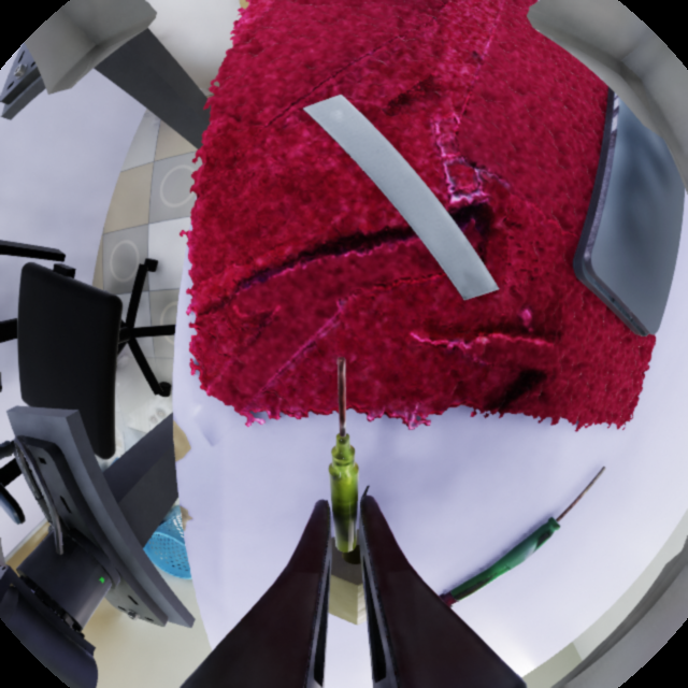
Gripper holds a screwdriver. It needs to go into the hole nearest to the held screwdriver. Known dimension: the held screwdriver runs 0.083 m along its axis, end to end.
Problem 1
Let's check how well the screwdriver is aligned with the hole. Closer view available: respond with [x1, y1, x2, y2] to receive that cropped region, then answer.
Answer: [270, 470, 410, 610]
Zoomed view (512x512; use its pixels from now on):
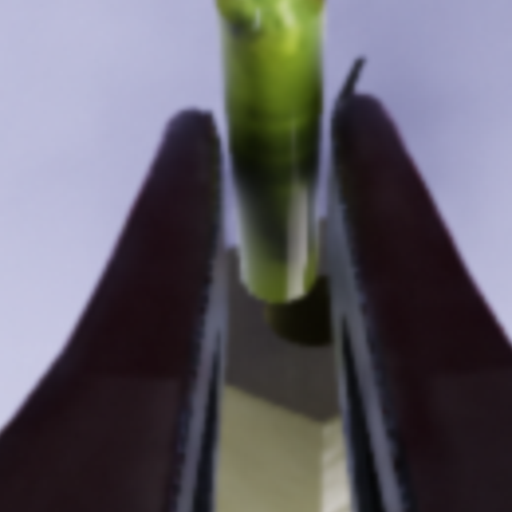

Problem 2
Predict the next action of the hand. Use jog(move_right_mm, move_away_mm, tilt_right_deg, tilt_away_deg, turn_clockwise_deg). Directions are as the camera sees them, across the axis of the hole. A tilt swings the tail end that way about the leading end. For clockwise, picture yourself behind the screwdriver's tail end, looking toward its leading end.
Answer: jog(4.0, 4.5, 0, 12, 0)
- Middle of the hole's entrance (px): (315, 310)
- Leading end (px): (279, 274)
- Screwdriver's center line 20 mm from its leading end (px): (276, 178)
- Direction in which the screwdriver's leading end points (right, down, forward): [0.02, 0.92, 0.40]
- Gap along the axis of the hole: 12.7 mm
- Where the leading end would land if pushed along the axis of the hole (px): (281, 339)
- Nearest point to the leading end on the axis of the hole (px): (315, 243)
